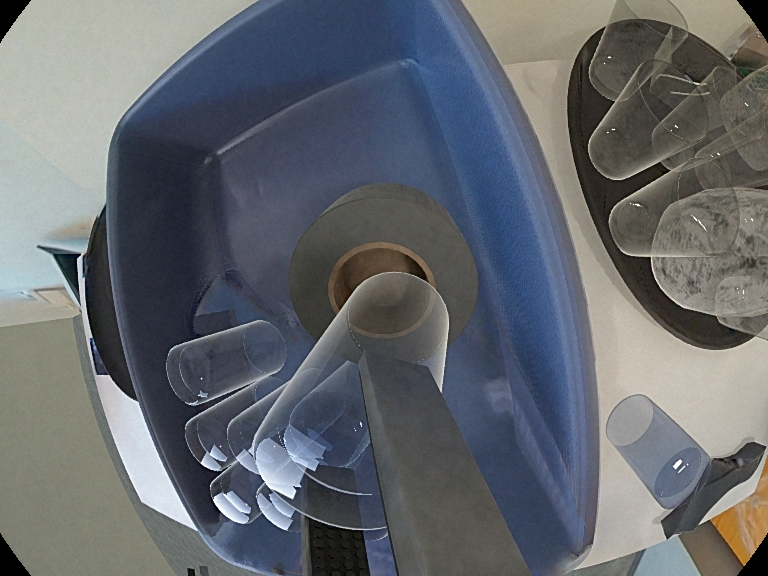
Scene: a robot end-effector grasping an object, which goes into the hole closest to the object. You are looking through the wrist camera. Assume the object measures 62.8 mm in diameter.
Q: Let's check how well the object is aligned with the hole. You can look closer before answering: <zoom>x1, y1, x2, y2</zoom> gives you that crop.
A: <zoom>170, 106, 640, 576</zoom>
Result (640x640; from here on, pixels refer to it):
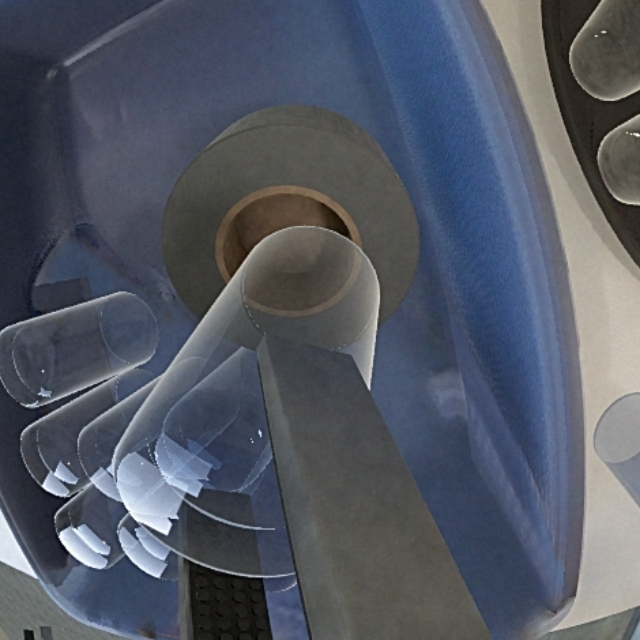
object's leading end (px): (308, 293)
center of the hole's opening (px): (288, 256)
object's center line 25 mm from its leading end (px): (298, 319)
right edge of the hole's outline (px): (354, 262)
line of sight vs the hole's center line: 28 deg
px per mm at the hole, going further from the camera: 1.8
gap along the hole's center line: 0.021 m
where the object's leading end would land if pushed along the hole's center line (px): (309, 269)
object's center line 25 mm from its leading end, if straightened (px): (306, 327)
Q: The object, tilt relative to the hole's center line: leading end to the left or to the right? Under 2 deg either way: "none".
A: right
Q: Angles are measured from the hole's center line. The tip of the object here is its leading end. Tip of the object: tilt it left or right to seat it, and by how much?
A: Left by 8°
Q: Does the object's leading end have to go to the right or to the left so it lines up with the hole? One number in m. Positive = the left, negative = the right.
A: +0.011
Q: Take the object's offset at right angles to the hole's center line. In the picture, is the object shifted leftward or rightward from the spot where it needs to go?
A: It's shifted rightward.
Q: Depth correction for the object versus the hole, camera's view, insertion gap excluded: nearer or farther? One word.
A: nearer
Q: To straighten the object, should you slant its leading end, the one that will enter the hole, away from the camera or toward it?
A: toward
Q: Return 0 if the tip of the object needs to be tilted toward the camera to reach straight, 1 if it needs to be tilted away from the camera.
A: 0
